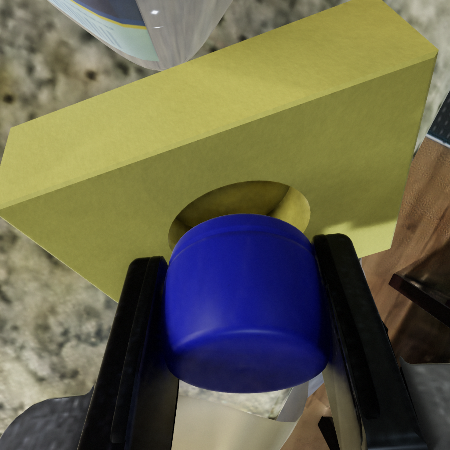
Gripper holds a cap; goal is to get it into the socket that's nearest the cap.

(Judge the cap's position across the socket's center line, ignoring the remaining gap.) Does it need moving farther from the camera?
Yes.
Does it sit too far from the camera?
No.
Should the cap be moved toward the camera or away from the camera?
away from the camera
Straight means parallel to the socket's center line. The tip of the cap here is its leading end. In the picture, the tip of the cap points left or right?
right
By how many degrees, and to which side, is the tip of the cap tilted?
9.9° to the right
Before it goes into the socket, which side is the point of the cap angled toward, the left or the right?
It's angled toward the right.
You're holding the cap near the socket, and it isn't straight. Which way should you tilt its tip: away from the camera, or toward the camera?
toward
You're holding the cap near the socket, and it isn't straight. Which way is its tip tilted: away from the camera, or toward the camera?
away
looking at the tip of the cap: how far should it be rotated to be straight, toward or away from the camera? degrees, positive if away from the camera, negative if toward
-7.6°
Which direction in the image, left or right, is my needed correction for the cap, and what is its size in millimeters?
Right, 1.2 mm
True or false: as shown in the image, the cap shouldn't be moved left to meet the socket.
True
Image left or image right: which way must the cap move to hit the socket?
Image right
